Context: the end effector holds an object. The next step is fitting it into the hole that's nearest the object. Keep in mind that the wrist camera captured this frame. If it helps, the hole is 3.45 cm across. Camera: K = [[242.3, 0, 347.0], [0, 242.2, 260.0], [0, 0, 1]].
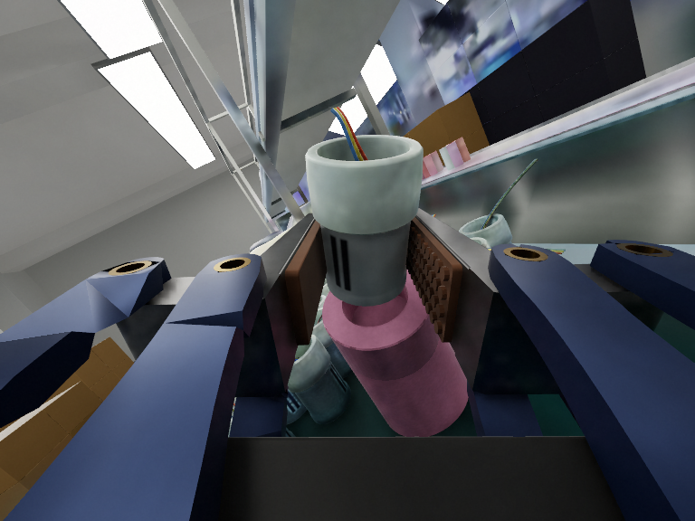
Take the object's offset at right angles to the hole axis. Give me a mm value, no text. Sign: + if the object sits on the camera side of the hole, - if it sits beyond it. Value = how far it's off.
8
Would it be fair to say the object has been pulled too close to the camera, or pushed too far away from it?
pulled
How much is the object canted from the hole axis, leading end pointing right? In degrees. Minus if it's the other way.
-15
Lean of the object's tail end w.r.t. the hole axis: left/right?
right
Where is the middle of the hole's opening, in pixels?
(373, 297)
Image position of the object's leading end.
(365, 277)
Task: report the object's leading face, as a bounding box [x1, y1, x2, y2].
[326, 254, 405, 307]
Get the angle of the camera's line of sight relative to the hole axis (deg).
44
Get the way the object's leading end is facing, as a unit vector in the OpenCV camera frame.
[0.06, 0.79, 0.61]
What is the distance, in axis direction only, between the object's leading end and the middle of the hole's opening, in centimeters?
2.2
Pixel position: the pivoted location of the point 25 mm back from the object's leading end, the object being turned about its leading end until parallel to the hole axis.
(346, 229)
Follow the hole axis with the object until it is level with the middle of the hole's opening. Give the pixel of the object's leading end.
(378, 308)
